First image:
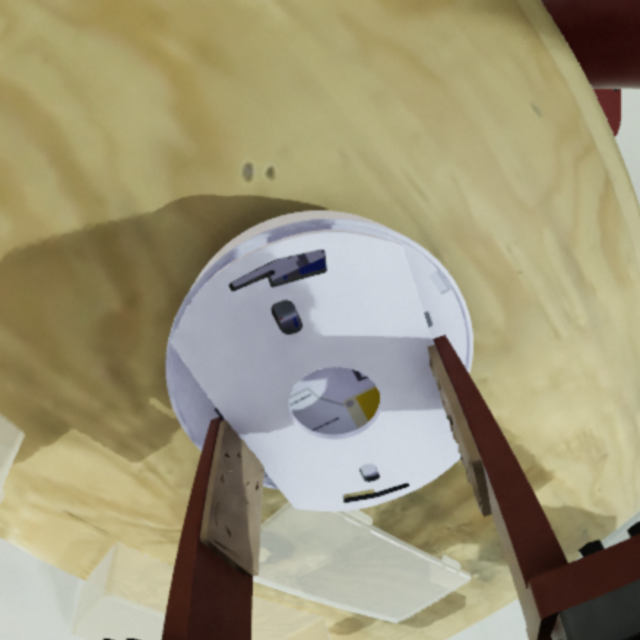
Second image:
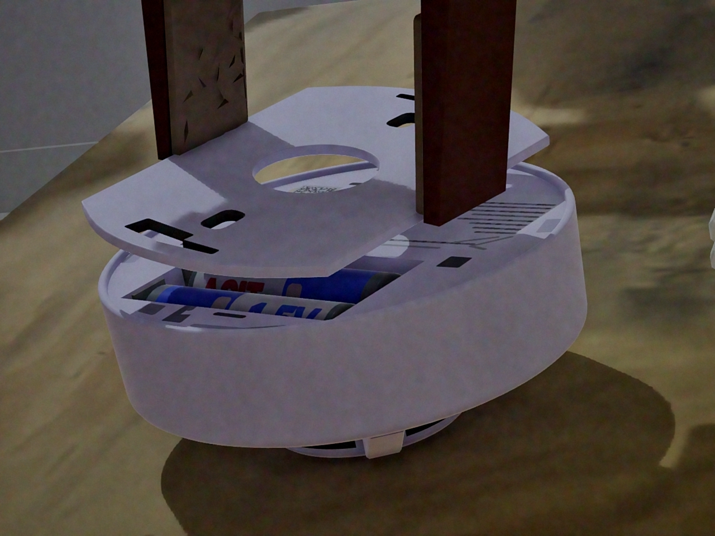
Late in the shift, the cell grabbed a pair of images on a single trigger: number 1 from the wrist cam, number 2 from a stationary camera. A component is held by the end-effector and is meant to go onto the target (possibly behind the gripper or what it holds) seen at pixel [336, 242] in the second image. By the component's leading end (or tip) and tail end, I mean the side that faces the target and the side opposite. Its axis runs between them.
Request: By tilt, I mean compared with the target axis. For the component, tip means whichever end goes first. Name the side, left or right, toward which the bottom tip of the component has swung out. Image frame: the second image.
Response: left

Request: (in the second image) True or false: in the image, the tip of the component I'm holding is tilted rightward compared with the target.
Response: False

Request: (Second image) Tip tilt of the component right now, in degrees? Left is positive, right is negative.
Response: +7.1°

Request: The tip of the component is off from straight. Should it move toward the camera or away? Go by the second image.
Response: toward

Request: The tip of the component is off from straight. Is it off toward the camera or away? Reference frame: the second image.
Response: away

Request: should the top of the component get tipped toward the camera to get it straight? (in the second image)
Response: no

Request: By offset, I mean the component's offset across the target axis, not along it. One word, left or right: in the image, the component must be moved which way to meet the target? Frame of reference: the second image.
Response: right

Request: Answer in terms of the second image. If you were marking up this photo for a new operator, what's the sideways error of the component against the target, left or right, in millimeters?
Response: Left, 0.8 mm

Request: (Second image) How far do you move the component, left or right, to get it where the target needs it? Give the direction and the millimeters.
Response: 0.8 mm right
